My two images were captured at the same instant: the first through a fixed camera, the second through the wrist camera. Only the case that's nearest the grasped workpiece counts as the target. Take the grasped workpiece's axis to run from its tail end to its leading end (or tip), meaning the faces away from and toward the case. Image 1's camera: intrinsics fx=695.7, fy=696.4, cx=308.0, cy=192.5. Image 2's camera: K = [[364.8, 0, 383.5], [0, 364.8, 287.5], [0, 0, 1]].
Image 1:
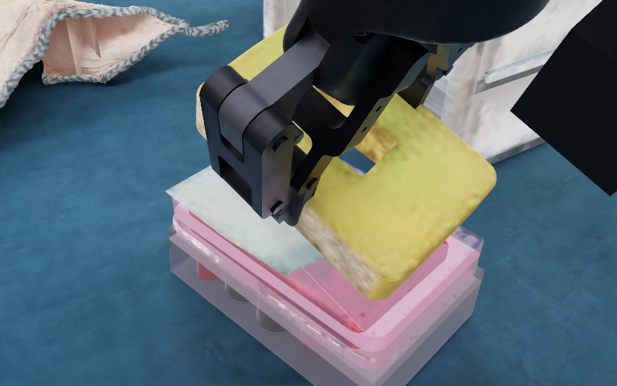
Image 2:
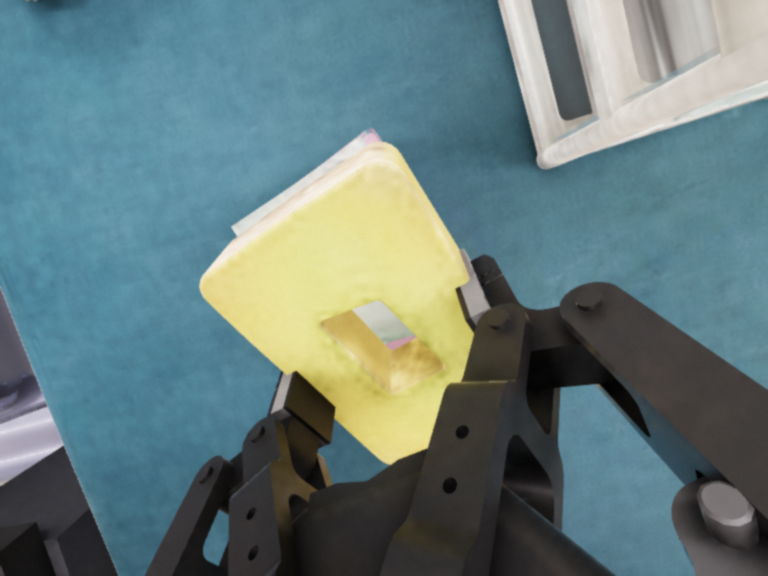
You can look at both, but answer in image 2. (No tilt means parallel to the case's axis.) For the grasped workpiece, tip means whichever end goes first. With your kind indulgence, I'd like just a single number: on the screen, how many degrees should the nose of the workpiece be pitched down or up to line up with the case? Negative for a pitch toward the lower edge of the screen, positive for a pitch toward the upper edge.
-23.7°
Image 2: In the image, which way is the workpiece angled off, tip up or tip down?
Tip up
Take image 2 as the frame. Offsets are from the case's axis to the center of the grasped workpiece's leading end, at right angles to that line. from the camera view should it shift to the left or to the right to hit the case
to the left
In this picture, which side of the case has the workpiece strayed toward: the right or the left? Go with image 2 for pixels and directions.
It has strayed toward the right.
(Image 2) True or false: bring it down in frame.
False
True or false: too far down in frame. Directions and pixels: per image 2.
True
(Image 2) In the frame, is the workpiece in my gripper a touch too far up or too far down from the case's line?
down
